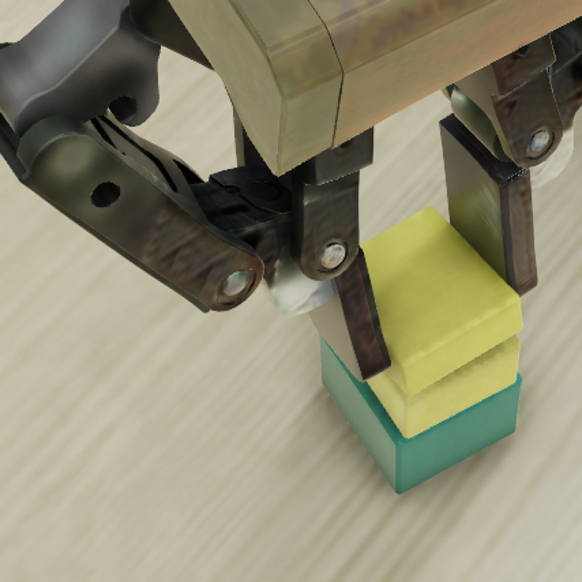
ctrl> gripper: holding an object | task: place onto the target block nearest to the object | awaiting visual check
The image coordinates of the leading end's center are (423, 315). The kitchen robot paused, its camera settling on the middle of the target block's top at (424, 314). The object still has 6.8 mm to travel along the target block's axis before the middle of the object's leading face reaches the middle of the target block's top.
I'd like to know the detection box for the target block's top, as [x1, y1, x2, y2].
[327, 230, 523, 403]
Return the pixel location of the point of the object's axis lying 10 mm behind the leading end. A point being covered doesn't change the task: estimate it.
(417, 284)
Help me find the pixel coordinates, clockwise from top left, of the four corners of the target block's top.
(327, 286), (440, 230), (523, 342), (406, 403)
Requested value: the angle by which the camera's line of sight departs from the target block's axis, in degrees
32 degrees
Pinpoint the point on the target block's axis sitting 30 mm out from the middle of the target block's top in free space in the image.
(427, 232)
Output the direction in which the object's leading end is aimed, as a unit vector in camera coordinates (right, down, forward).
[0.15, 0.65, 0.74]
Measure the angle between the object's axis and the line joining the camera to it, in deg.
40 degrees
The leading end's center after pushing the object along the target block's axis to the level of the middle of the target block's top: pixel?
(423, 333)
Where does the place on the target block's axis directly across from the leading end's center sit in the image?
(424, 296)
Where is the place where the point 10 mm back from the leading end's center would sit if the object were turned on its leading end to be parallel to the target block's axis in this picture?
(424, 289)
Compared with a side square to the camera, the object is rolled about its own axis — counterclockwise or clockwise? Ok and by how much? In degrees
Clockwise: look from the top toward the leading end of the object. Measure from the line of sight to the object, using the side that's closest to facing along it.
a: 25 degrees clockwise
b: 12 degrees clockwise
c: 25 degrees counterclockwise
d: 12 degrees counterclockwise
c
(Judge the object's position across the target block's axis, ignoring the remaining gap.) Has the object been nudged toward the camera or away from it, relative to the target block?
Toward it
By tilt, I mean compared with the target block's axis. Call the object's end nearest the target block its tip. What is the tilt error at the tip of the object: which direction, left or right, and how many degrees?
Right, 8°
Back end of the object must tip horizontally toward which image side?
Right
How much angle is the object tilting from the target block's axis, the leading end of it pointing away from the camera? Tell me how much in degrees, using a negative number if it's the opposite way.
-7
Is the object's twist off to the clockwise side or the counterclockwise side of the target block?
counterclockwise
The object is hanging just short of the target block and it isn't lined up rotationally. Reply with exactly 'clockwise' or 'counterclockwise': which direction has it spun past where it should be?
counterclockwise
